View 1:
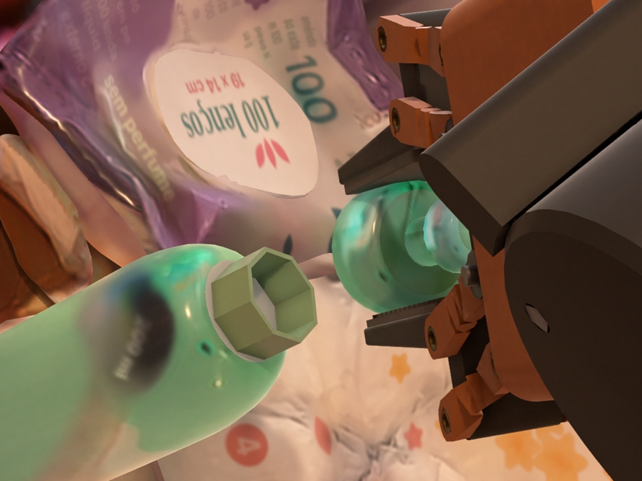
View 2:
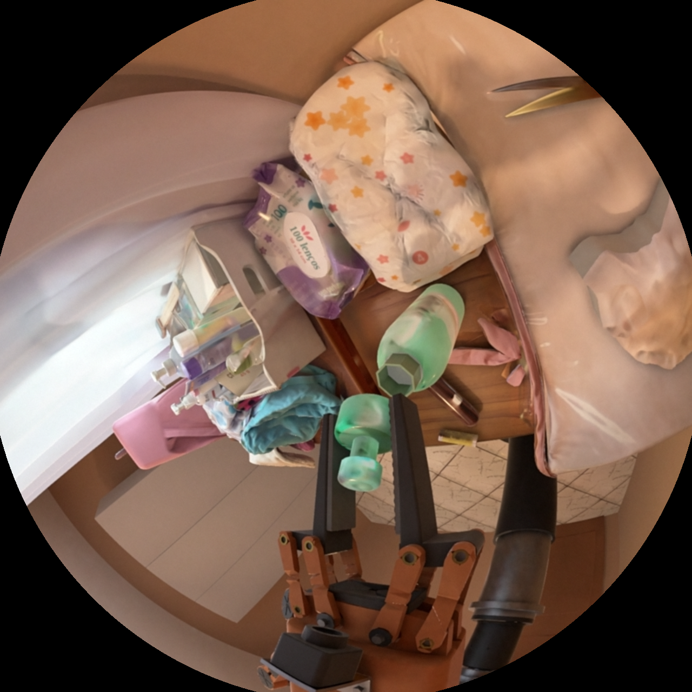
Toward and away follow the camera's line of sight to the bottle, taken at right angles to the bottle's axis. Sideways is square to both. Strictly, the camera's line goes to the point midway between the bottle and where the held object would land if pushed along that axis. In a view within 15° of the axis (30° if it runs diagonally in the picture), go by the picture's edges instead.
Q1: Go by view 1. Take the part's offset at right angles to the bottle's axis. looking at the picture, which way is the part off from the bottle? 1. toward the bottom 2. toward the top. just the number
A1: 1

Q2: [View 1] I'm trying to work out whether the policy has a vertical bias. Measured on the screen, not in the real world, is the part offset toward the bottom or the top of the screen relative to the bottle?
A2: Bottom

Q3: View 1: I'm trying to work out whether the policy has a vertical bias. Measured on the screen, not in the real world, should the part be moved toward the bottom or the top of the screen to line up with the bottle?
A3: Top

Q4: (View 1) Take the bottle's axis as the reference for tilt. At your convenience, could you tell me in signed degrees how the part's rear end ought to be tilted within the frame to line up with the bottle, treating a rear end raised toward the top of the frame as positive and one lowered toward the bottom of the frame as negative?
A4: +7°

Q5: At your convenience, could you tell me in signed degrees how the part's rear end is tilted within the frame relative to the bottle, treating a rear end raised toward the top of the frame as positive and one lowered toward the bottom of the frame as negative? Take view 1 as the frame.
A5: -7°

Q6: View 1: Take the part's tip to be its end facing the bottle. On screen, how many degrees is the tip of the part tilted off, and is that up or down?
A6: 7°, up

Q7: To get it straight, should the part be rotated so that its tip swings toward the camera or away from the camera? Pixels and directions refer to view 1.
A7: Toward the camera

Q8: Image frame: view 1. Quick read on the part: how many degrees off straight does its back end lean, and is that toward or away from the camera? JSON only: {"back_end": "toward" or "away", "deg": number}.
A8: {"back_end": "toward", "deg": 20}

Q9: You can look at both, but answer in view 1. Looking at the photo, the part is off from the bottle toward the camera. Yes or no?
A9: No

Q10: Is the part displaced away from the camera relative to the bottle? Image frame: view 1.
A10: Yes
